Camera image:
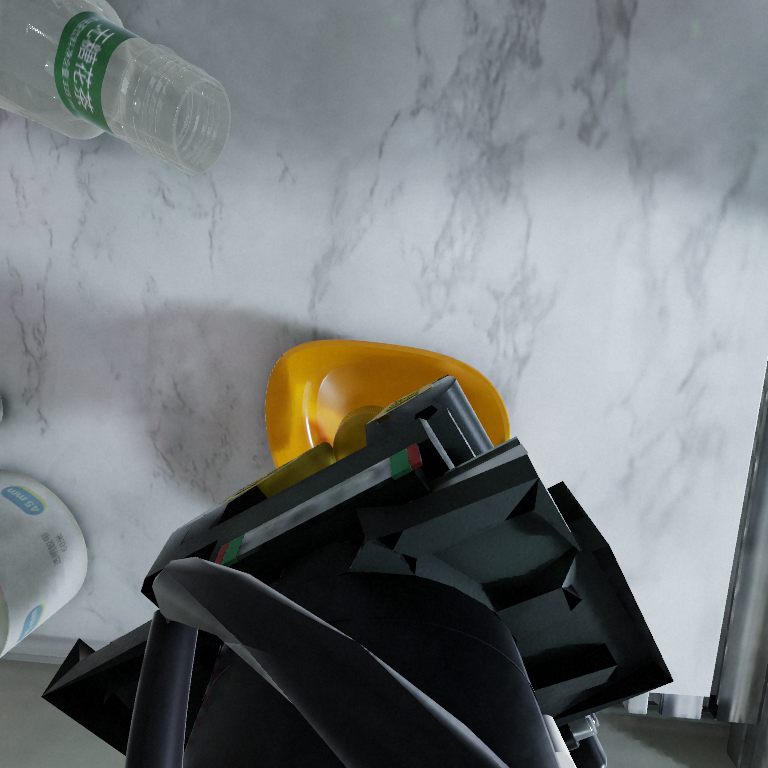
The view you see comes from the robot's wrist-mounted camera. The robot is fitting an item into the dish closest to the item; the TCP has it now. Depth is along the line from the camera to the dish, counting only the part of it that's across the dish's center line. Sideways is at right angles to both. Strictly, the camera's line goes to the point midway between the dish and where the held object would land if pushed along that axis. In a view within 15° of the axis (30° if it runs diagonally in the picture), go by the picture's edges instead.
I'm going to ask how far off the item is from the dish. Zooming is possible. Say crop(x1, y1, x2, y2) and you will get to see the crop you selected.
crop(110, 220, 560, 670)
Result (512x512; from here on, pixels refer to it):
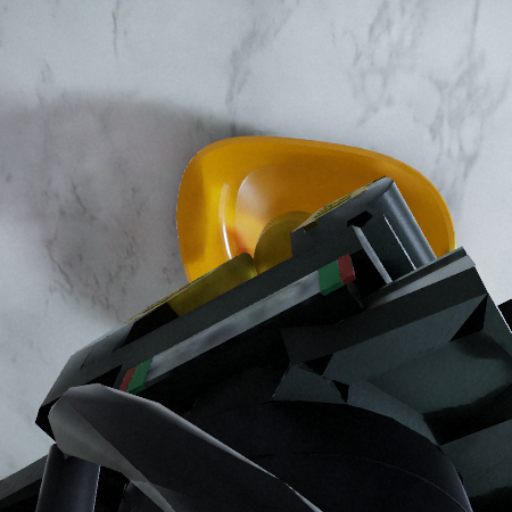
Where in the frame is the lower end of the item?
(297,249)
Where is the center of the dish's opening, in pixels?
(303,261)
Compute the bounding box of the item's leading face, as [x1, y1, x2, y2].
[257, 210, 338, 287]
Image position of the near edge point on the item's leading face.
(312,213)
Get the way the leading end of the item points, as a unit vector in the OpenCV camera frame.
[0.04, -0.23, 0.97]
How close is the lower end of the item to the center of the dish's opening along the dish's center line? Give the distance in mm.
5.7 mm
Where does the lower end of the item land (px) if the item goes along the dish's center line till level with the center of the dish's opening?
(300,244)
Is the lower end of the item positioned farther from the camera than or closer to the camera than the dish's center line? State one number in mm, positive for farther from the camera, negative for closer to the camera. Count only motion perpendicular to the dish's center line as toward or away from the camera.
-5.8
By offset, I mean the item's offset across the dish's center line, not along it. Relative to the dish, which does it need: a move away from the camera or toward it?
away
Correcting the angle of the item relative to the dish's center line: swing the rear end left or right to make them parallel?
Left
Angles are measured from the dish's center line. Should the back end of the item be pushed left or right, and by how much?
Left, 5.0°
